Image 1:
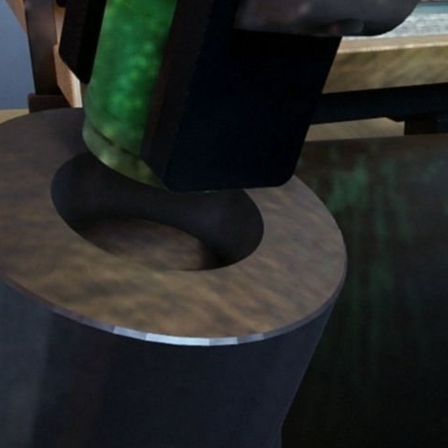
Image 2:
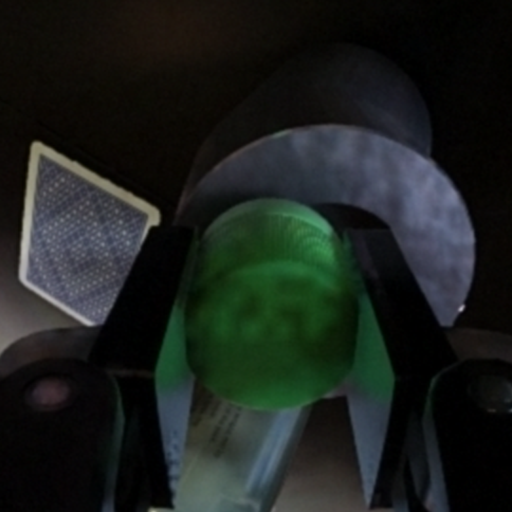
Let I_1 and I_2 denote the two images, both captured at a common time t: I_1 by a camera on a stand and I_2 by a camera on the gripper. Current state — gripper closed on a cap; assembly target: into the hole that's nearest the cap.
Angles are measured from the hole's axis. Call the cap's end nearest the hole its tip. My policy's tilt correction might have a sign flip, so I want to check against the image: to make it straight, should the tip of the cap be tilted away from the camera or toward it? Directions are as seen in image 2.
The tip should be tilted toward the camera.
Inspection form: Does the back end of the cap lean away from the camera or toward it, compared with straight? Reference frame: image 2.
The back end leans 2° toward the camera.
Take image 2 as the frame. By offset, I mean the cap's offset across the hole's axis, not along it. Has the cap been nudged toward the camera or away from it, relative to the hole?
Toward it
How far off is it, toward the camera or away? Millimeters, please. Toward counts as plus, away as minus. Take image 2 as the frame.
+6 mm
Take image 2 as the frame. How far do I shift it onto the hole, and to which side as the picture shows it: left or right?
9 mm to the right
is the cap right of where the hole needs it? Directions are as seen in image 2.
no
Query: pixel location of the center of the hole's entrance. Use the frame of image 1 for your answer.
(161, 203)
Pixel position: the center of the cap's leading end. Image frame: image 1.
(164, 149)
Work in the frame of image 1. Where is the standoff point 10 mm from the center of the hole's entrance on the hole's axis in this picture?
(176, 143)
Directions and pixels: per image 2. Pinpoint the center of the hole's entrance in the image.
(324, 282)
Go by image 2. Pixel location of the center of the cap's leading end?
(269, 267)
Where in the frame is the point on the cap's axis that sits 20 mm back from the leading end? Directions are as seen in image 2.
(271, 334)
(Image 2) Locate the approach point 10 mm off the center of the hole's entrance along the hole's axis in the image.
(330, 314)
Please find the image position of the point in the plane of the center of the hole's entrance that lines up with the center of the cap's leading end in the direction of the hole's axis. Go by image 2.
(269, 259)
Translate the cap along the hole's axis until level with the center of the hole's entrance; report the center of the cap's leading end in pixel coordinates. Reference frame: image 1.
(160, 165)
